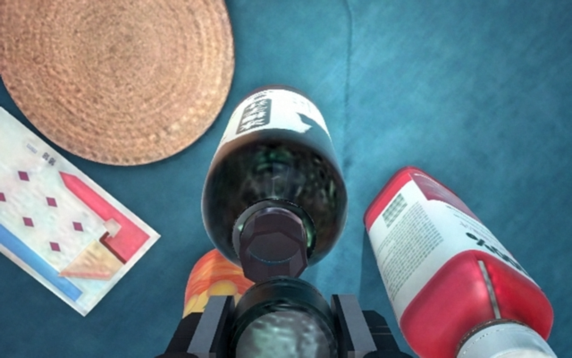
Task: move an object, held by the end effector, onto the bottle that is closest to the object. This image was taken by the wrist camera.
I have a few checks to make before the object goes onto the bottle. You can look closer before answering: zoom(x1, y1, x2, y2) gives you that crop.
zoom(120, 118, 360, 358)
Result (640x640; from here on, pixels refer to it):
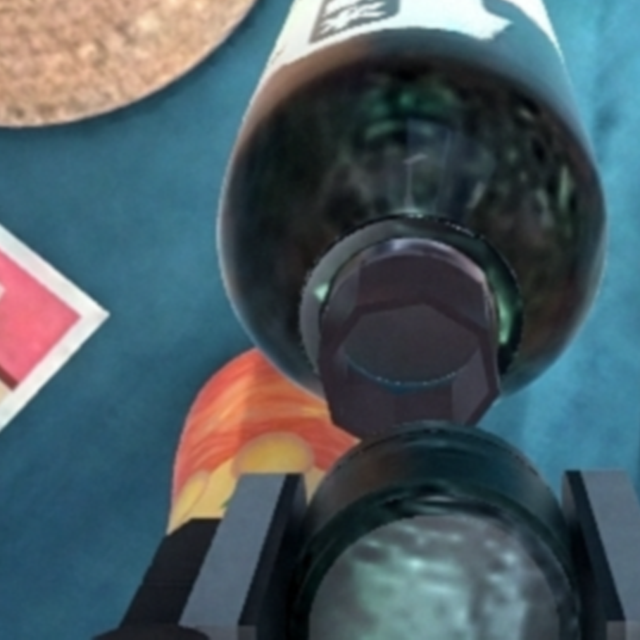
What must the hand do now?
Tilt the object's back end 9° farther from the camera, pivoting on its leading end. Move the object 3 mm left and 4 mm closer to the camera. Then push it straight on.
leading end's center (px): x=433, y=547
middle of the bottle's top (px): x=409, y=377
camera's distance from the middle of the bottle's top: 17.9 cm
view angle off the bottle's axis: 27°
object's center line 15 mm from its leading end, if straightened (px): x=434, y=637
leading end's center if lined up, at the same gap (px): x=404, y=513
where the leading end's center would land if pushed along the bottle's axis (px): x=432, y=407
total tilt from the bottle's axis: 9°
